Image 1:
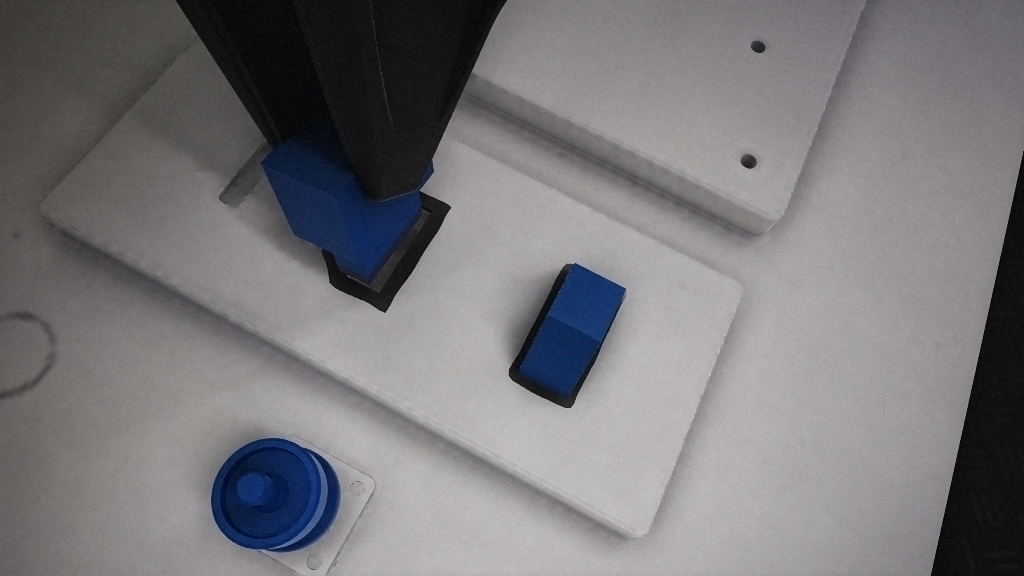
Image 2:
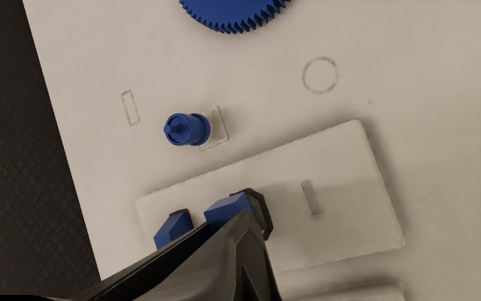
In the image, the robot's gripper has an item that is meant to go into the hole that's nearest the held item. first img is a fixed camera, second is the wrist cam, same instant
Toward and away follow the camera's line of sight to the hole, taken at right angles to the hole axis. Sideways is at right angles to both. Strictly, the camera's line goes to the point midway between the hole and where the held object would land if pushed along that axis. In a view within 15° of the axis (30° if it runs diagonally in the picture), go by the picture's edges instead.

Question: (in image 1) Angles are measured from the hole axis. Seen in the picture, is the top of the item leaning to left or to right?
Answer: left
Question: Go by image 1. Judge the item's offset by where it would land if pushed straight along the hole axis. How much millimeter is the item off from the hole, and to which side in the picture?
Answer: 0.9 mm to the left
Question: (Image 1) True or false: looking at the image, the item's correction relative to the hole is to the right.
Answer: True
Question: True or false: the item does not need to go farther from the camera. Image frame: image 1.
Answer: False
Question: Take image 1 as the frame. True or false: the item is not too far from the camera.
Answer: True
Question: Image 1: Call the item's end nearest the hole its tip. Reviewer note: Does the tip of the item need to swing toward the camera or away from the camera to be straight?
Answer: The tip needs to swing 11° away from the camera.
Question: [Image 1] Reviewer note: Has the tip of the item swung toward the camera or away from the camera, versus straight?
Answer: The tip has swung 11° toward the camera.
